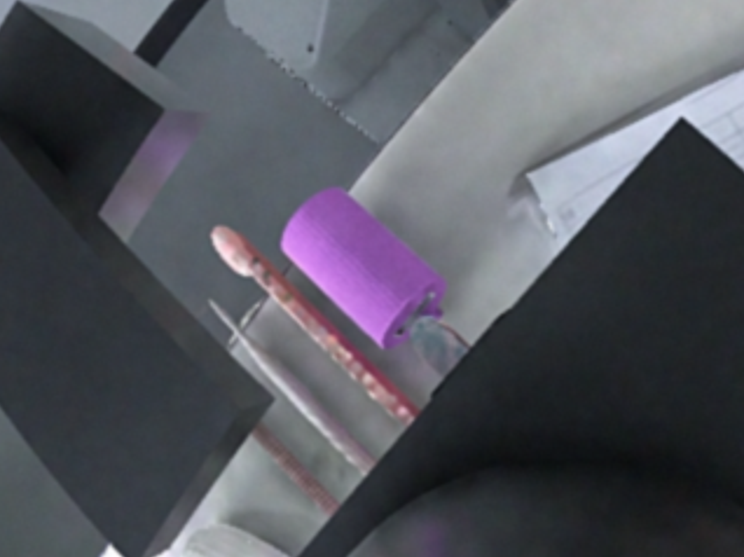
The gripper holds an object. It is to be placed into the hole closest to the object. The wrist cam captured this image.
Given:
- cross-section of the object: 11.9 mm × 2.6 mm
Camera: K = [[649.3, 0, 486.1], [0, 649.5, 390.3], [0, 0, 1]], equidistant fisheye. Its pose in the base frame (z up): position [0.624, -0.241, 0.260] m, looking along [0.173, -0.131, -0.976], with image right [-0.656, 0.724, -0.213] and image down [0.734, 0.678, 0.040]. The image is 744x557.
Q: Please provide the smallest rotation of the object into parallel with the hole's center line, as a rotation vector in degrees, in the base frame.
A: [0, 0, 0]
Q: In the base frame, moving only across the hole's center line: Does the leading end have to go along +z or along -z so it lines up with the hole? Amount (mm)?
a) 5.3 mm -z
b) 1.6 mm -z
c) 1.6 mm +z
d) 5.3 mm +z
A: a
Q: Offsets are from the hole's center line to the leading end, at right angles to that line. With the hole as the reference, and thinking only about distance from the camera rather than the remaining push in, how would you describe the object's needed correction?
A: Further from the camera
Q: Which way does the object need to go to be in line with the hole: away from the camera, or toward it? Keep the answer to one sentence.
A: It needs to go away from the camera.
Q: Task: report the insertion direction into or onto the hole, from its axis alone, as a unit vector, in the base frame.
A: [0.00, -1.00, 0.00]
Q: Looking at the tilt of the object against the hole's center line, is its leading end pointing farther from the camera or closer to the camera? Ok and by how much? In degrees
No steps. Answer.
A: 0°
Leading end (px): [413, 321]
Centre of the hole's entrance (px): [414, 315]
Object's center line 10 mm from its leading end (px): [440, 347]
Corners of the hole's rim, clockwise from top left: [428, 293], [434, 295], [401, 335], [394, 334]
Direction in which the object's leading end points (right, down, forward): [-0.72, -0.68, 0.14]
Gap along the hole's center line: 2.5 mm
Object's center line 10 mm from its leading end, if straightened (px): [440, 347]
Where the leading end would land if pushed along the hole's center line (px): [406, 315]
